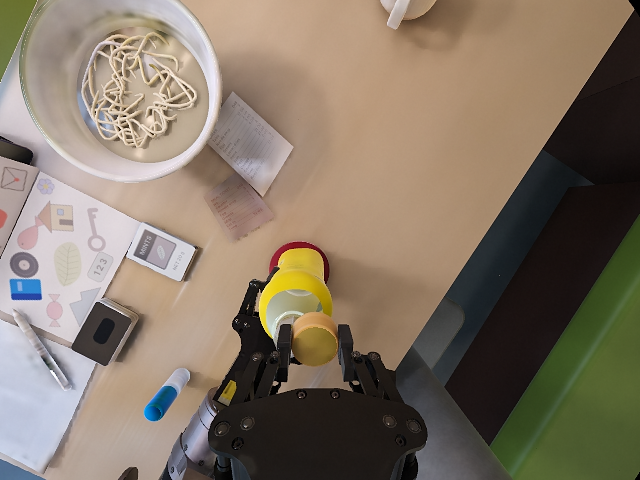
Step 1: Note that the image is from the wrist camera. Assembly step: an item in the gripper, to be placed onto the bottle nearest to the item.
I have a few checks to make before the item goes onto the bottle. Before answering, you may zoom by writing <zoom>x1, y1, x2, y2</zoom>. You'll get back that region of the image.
<zoom>230, 250, 380, 400</zoom>
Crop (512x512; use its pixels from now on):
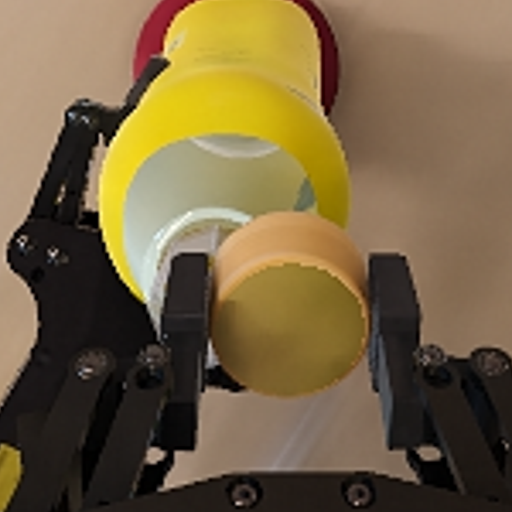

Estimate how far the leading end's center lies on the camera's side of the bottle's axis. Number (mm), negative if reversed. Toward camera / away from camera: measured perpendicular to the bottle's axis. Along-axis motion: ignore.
8.7

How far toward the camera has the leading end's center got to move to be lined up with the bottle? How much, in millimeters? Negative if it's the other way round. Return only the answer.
-8.7

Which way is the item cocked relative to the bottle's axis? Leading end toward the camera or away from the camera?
toward

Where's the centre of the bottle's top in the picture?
x=210, y=309

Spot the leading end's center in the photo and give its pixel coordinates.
x=288, y=280

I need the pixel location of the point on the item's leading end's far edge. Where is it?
x=283, y=349

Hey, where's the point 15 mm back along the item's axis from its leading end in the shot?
x=290, y=326

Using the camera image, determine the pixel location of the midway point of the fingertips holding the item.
x=289, y=300

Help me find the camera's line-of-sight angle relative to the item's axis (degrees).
32°

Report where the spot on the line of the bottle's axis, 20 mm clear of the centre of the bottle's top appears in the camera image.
x=203, y=361

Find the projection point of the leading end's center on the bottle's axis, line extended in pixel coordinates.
x=209, y=319

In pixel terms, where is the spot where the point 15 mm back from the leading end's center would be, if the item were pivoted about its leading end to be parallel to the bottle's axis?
x=289, y=317

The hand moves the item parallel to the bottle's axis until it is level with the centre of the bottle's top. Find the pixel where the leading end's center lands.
x=287, y=271
